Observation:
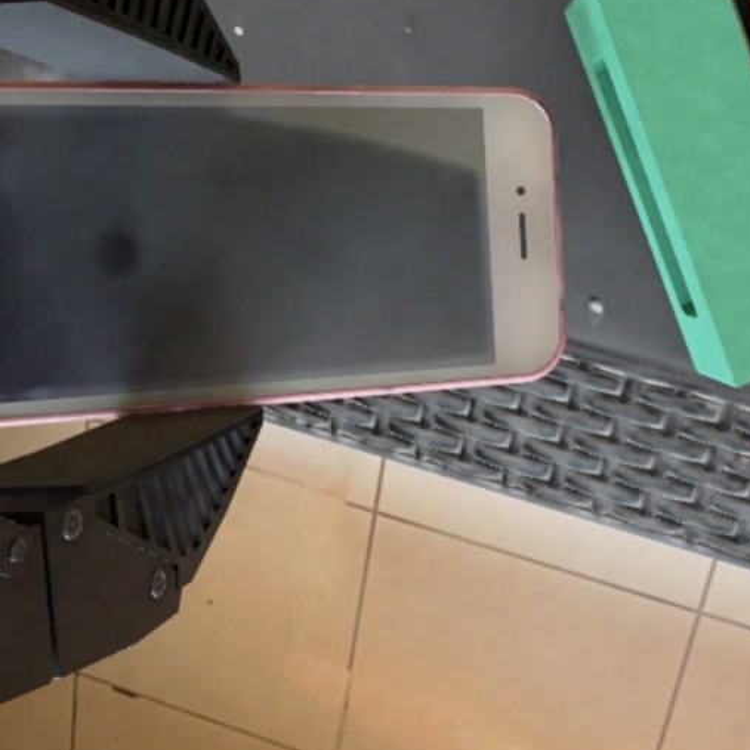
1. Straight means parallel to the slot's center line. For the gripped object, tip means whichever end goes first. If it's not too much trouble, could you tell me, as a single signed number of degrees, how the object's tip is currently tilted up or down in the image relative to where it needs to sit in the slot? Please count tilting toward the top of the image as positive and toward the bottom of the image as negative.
-19°
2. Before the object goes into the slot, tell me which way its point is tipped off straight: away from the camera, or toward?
Away
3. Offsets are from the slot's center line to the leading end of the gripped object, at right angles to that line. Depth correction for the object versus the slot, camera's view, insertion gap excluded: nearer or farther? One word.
farther
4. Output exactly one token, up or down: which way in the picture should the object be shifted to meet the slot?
up
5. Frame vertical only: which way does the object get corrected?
Toward the top
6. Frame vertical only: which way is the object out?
Toward the bottom
